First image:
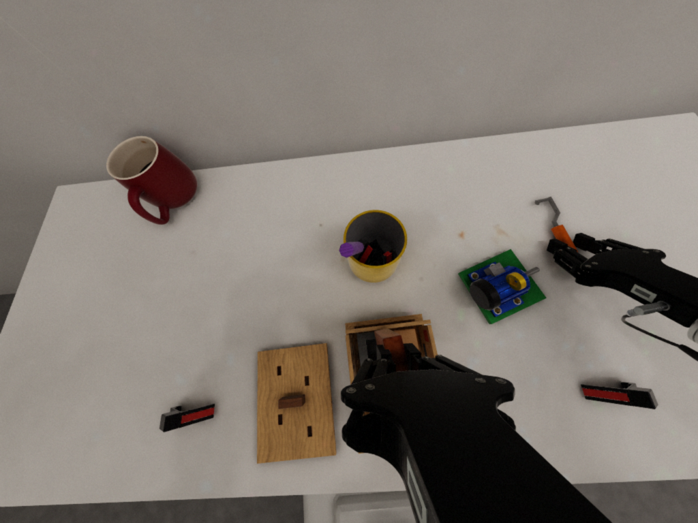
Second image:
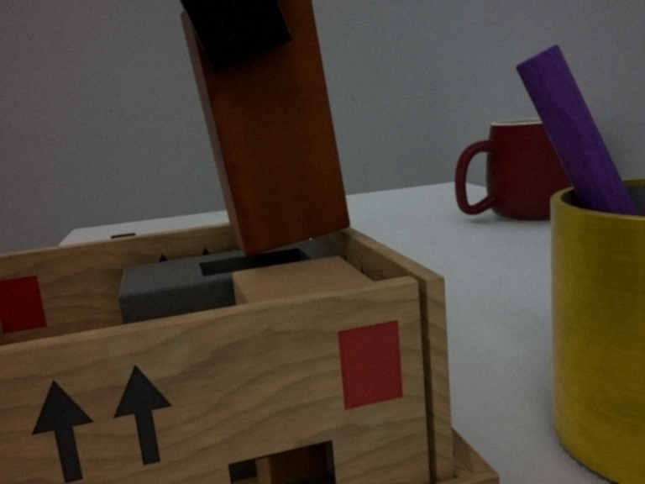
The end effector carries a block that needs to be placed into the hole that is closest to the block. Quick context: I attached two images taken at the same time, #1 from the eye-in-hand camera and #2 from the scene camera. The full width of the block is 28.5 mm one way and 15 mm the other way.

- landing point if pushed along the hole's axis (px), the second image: (295, 264)

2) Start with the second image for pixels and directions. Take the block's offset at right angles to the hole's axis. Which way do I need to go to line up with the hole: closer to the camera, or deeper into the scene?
Deeper into the scene.

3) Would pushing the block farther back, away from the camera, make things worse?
No
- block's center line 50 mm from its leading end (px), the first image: (394, 353)
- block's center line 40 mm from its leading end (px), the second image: (260, 81)

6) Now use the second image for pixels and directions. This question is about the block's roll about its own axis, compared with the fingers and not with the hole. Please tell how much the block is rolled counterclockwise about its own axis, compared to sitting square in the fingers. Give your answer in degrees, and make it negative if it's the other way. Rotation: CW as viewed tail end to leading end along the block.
9
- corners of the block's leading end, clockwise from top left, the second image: (233, 243), (331, 216), (352, 227), (247, 258)
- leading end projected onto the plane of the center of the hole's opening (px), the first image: (383, 343)

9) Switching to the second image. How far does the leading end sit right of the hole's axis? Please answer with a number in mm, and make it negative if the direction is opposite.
11.0

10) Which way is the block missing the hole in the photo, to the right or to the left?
It's missing it to the right.
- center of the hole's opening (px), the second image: (254, 261)

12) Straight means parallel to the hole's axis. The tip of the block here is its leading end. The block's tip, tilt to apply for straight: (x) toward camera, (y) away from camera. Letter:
x

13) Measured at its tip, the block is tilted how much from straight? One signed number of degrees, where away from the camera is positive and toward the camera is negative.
+5°
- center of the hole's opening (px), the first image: (374, 354)
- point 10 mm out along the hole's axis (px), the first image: (375, 355)
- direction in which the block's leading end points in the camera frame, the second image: [0.18, 0.93, 0.31]
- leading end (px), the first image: (384, 343)

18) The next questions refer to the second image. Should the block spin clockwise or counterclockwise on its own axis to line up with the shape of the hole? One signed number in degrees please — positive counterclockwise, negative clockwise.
-4
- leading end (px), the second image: (292, 235)
